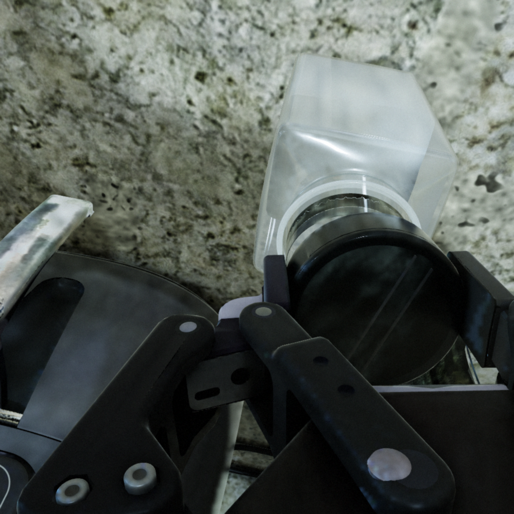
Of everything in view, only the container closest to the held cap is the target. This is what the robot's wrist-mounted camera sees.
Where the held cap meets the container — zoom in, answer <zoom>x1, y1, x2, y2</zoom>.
<zoom>190, 80, 510, 400</zoom>
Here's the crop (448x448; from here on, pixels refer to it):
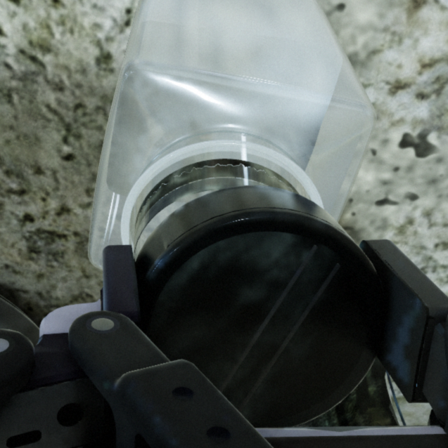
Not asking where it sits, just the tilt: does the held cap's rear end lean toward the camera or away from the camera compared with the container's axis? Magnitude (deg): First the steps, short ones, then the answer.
Leading end at (242, 292)
10 mm back along its center line: (250, 312)
If it were straight, that would be at (244, 319)
The difference has a component of 6.5 px toward the camera
At about 3.37 px/mm, that's 6.5 / 3.37 = 1.9 mm
Its rear end leans asin(1.9 / 10) = 11° that way, so its leading end points away from the camera
Answer: toward, 11 degrees
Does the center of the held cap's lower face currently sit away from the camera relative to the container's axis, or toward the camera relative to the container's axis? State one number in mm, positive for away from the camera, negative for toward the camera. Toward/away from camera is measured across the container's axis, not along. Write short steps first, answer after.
Leading end at (242, 292), container at (222, 266)
Gap along the axis ≈ 12.7 mm
Pushed straight on, it lands at (239, 262)
Its miss has a component of 3.3 px toward the camera
Scale that way ≈ 3.15 px/mm
Offset = 3.3 / 3.15 = 1.0 mm
Answer: -1.0
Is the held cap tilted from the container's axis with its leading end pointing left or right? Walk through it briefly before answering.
Leading end at (242, 292)
10 mm back along its center line: (250, 312)
If it were straight, that would be at (244, 319)
The difference has a component of 6.2 px right
At about 4.48 px/mm, that's 6.2 / 4.48 = 1.4 mm
Its rear end leans asin(1.4 / 10) = 8° that way, so its leading end points left
Answer: left
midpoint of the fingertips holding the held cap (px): (240, 271)
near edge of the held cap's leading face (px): (232, 185)
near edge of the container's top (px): (216, 183)
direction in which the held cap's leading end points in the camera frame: [0.02, -0.38, 0.92]
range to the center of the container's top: 18.1 cm
